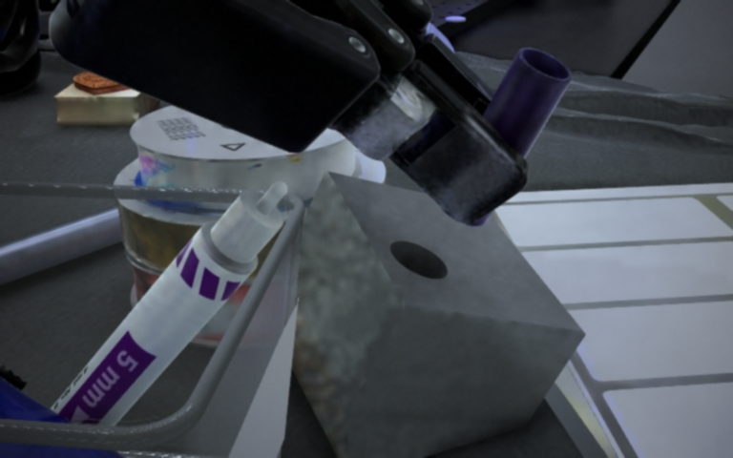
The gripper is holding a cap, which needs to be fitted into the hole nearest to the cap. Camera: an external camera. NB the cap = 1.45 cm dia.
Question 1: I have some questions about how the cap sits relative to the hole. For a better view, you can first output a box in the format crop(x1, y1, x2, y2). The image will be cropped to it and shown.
crop(300, 10, 670, 380)
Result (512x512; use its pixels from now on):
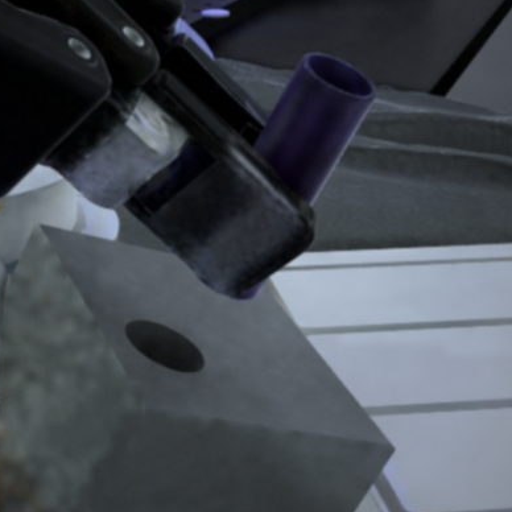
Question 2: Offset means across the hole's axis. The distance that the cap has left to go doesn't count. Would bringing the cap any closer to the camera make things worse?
No
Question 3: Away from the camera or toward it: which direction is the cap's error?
Away from the camera.
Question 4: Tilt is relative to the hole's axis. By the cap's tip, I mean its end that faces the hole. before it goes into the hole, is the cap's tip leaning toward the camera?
no
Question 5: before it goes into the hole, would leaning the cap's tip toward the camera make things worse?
no
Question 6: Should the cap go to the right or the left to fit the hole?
It should go to the left.
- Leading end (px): [225, 275]
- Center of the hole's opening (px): [165, 345]
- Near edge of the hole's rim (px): [155, 362]
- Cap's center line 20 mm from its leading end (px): [272, 192]
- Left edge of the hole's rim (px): [126, 325]
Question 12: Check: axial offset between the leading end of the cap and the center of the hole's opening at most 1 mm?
No
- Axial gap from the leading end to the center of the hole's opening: 18.1 mm
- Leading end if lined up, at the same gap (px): [205, 269]
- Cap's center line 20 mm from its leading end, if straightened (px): [273, 185]
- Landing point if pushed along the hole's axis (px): [184, 351]
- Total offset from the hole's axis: 4.2 mm
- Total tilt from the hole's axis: 10.0 deg
